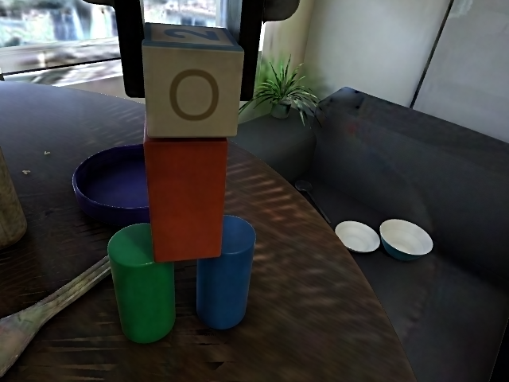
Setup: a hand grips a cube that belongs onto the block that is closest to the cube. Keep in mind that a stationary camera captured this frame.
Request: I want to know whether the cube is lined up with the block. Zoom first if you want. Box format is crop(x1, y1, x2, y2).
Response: crop(110, 0, 300, 190)
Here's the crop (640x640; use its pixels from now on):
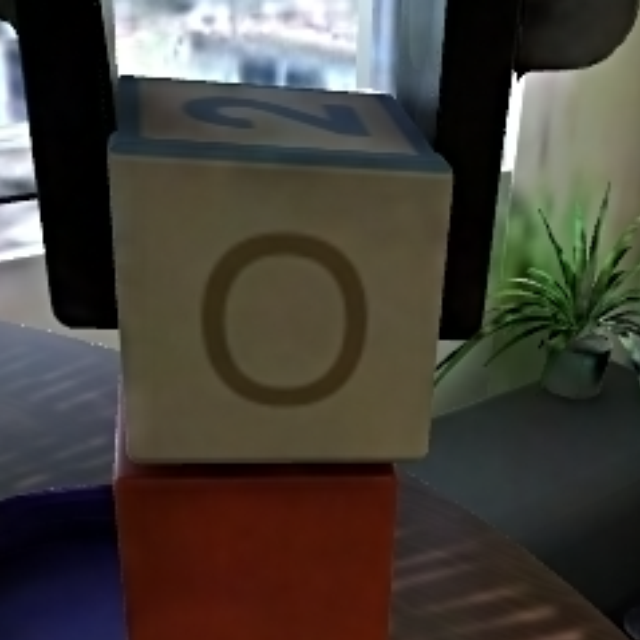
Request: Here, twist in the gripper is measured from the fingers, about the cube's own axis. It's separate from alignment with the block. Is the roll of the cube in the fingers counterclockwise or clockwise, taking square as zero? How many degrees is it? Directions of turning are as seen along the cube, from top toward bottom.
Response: counterclockwise, 1°
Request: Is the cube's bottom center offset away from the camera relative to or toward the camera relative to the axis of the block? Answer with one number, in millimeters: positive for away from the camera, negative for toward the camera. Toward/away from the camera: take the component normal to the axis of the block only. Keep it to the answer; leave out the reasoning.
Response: -0.9
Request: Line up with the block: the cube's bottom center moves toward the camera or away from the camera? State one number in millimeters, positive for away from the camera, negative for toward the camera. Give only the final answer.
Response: 0.9
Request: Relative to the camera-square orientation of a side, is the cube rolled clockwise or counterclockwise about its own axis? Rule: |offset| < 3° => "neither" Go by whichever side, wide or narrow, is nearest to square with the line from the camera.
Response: counterclockwise
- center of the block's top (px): (251, 417)
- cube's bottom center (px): (269, 404)
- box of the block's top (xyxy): [111, 364, 401, 480]
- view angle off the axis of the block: 65°
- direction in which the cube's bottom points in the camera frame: [-0.11, 0.81, 0.57]
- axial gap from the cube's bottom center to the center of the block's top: 2.0 mm
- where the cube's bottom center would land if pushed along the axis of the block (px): (269, 421)
